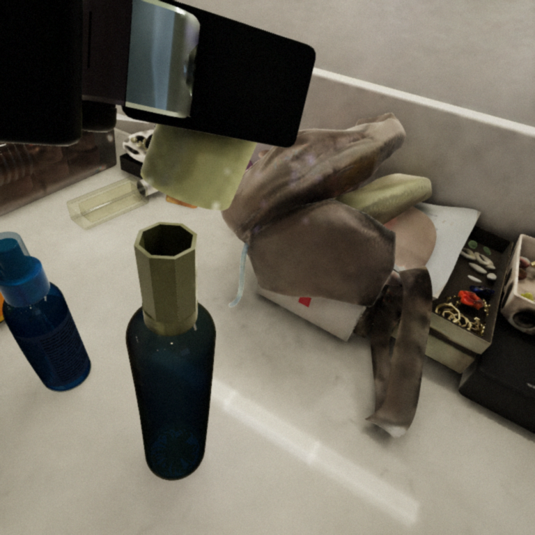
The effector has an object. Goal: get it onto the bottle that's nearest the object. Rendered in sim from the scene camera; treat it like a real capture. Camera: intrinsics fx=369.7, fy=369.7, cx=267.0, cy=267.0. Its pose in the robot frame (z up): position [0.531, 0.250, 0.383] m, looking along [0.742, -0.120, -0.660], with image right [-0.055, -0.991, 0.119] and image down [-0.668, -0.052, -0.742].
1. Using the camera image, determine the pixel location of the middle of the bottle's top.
(166, 239)
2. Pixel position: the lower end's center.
(185, 192)
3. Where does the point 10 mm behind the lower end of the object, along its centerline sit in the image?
(197, 157)
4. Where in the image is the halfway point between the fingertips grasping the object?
(274, 95)
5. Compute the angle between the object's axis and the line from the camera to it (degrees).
78
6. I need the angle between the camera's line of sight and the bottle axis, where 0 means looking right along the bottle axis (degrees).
52
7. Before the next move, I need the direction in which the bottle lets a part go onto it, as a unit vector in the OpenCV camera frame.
[-0.12, 0.74, 0.66]
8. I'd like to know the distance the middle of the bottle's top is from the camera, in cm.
12.7 cm
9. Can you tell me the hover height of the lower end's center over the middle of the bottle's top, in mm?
23.7
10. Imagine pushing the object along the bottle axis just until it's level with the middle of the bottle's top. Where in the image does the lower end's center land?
(187, 258)
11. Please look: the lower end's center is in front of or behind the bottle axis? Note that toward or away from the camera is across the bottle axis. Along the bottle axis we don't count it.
In front
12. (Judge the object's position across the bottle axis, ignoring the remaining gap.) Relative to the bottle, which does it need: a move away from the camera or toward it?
away
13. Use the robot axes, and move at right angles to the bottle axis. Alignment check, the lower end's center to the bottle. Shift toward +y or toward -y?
+y
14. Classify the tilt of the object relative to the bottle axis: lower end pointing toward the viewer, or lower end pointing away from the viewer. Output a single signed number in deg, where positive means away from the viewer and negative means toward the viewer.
-17
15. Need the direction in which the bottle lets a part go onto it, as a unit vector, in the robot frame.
[0.00, 0.00, -1.00]
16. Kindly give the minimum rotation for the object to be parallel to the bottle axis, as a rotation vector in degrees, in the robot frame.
[-18, -19, 0]
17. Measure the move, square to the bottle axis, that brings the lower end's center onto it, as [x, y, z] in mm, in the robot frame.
[8.8, 7.7, 0.0]
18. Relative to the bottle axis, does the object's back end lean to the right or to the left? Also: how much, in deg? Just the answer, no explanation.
21 degrees right
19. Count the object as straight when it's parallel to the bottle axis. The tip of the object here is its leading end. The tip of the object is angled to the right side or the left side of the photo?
It is angled to the left side.
